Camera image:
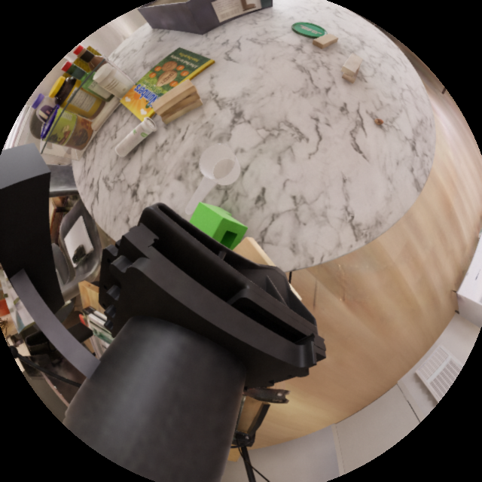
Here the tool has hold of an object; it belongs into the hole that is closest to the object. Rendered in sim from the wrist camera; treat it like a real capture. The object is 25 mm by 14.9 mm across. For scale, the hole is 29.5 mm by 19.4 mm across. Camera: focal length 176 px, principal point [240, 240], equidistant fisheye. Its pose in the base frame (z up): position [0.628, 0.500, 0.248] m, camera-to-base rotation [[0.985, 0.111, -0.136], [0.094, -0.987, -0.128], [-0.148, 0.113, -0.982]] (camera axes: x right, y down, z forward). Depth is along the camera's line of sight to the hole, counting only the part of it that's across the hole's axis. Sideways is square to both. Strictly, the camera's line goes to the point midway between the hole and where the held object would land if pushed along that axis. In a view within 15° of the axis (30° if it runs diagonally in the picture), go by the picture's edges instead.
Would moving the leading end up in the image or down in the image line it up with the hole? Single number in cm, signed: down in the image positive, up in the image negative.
+0.8
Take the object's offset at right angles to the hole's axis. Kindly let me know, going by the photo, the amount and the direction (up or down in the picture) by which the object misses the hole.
Up, 8 mm
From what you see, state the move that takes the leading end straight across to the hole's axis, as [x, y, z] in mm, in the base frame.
[-3.6, -7.7, 0.3]
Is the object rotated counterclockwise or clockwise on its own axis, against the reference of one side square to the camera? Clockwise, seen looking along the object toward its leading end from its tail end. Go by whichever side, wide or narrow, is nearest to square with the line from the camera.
Counterclockwise
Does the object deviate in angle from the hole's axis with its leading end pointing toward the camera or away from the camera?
Toward
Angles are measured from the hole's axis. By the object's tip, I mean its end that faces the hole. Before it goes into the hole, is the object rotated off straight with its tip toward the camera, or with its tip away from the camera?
It's rotated with its tip toward the camera.
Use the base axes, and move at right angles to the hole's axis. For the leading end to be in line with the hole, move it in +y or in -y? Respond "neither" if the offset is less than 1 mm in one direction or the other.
-y
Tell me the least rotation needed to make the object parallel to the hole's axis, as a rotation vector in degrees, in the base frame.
[-11, -4, 15]
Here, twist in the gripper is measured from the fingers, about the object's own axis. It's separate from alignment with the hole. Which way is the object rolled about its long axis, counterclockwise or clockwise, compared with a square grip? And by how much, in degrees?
Clockwise, 8 deg
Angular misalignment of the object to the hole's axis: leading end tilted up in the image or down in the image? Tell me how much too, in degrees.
Up, 14 deg
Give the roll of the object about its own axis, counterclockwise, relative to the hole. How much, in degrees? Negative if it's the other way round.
+1
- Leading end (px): [240, 245]
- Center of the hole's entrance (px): [225, 244]
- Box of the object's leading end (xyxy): [228, 236, 252, 254]
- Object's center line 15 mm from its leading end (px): [249, 257]
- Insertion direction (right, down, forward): [-0.69, -0.50, 0.52]
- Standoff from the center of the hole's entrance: 1.6 cm
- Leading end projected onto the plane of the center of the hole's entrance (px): [229, 237]
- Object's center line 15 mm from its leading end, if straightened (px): [251, 254]
